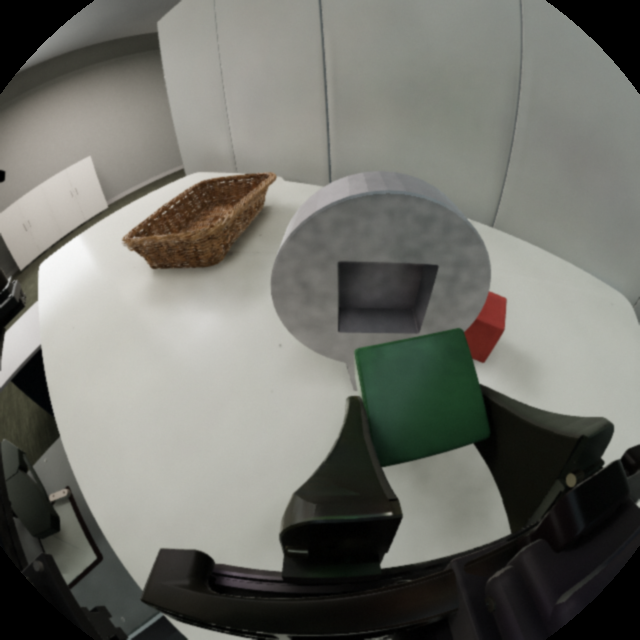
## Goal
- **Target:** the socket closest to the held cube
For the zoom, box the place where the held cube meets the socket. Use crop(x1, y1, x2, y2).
crop(260, 170, 610, 520)
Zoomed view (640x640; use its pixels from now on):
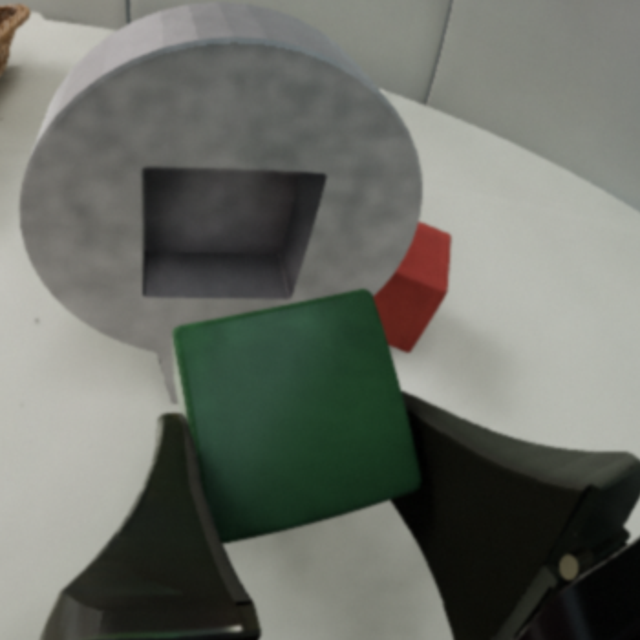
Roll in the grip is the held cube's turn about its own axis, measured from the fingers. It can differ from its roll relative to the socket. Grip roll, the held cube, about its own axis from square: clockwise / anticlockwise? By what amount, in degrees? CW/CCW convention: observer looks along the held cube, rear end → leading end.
anticlockwise, 7 degrees
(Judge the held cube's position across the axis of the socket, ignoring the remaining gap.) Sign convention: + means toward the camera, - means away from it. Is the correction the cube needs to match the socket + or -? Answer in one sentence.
The correction is +.
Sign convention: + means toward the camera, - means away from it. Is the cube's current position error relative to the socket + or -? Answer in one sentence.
The error is -.
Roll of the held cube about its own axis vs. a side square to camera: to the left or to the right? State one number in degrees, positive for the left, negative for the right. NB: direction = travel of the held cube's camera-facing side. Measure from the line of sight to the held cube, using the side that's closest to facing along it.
-13
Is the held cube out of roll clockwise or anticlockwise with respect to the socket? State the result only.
anticlockwise
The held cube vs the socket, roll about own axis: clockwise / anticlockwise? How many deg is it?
anticlockwise, 5 degrees
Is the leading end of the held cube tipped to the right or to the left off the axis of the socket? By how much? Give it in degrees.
left, 6 degrees
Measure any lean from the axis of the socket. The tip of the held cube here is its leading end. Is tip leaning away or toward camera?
toward
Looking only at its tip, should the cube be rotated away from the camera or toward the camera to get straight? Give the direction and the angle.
Away from the camera, 21°
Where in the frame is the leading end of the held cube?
(260, 336)
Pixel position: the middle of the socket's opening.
(227, 241)
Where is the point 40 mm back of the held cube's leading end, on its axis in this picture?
(291, 480)
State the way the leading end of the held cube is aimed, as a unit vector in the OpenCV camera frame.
[-0.14, -0.90, 0.42]
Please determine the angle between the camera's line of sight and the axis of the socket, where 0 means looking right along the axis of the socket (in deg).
43 degrees
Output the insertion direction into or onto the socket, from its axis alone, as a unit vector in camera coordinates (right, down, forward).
[0.07, -0.72, 0.69]
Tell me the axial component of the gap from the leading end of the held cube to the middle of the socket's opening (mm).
31.2 mm
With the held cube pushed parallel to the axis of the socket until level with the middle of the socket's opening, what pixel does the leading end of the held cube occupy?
(247, 257)
